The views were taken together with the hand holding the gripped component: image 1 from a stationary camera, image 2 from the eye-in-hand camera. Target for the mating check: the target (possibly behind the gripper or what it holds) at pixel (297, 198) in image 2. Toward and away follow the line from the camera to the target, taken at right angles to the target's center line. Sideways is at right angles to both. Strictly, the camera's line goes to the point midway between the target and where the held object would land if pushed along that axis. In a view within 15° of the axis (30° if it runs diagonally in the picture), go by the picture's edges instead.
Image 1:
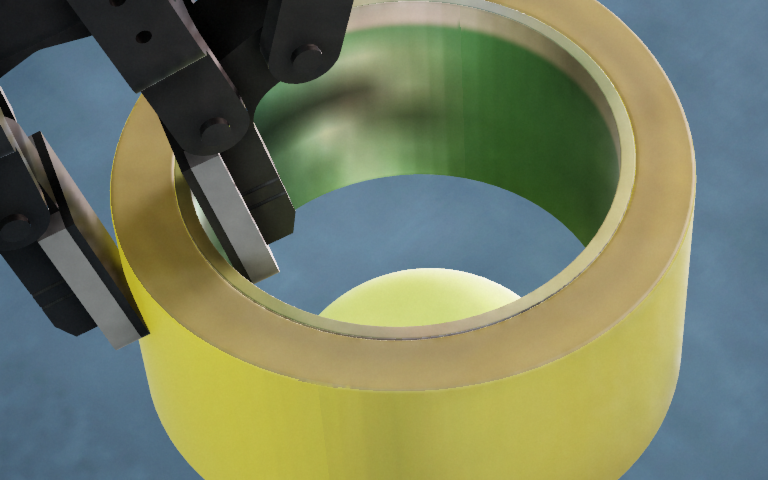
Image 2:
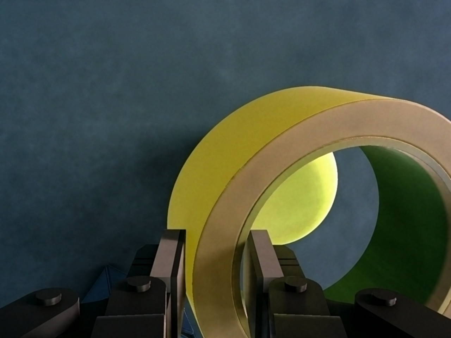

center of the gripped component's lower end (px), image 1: [414, 322]
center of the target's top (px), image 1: [432, 333]
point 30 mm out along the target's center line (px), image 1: [435, 237]
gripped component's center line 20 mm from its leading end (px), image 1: [410, 256]
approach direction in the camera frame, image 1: [0.00, 0.63, 0.78]
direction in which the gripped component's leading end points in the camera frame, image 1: [0.05, 0.63, 0.77]
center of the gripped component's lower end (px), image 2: [295, 214]
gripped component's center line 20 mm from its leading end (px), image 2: [316, 231]
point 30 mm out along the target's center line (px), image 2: [331, 223]
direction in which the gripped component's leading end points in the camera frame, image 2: [-0.25, -0.23, 0.94]
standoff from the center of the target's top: 0.0099 m
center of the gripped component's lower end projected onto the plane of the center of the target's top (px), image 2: [285, 206]
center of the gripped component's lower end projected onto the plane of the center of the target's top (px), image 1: [414, 352]

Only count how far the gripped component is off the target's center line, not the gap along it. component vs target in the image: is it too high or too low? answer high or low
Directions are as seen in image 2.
low

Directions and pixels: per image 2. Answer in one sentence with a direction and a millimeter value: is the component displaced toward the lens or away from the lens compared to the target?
It is displaced 2.1 mm toward the lens.

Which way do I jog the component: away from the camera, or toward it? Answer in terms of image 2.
away

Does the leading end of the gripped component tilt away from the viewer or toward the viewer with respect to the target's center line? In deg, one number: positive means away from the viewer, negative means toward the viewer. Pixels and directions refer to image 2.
3

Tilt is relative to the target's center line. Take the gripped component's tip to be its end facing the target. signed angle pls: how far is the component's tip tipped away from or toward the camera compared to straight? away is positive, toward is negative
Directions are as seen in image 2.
+3°

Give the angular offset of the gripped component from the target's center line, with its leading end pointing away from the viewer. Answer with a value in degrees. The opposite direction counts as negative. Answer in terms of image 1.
0

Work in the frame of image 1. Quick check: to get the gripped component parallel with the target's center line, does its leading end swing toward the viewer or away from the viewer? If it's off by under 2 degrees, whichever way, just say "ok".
ok
